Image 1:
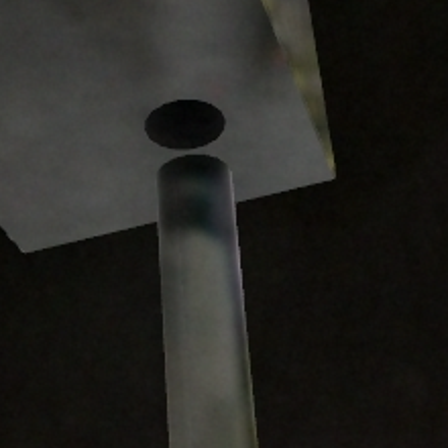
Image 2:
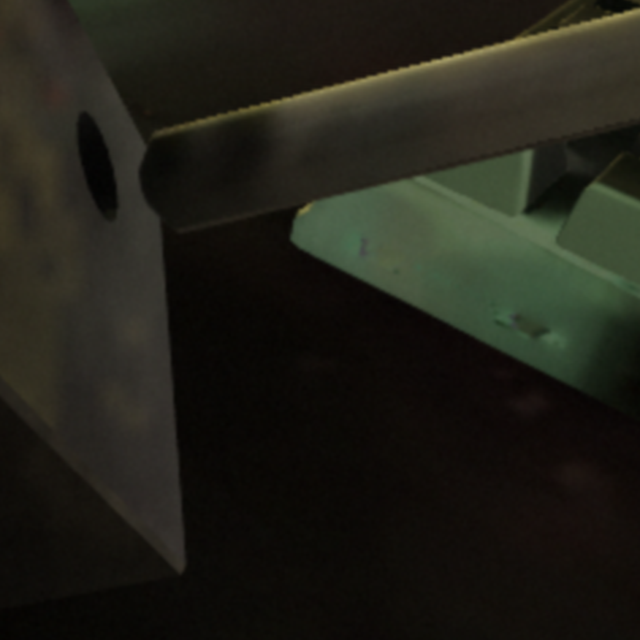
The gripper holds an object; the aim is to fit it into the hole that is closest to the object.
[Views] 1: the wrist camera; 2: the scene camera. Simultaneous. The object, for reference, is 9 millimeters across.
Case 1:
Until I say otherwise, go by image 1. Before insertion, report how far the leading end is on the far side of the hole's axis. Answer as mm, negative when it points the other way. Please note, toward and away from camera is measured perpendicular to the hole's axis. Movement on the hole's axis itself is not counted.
3.7
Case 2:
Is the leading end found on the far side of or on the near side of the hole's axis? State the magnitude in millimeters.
far side, 3.7 mm
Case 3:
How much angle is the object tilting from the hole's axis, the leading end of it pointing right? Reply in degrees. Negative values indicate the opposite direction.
0
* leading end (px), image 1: x=192, y=163
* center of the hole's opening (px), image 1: x=185, y=125
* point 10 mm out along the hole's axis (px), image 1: x=190, y=193
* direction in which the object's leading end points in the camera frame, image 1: [-0.06, -0.84, 0.54]
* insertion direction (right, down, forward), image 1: [-0.06, -0.84, 0.54]
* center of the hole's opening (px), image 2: x=98, y=166
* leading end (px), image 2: x=146, y=187
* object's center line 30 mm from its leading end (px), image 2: x=483, y=104
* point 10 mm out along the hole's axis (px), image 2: x=209, y=138
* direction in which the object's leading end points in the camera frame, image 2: [-0.96, 0.22, 0.15]
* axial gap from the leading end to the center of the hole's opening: 3.1 mm
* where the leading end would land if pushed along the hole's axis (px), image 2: x=113, y=196
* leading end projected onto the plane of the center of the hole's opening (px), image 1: x=190, y=143
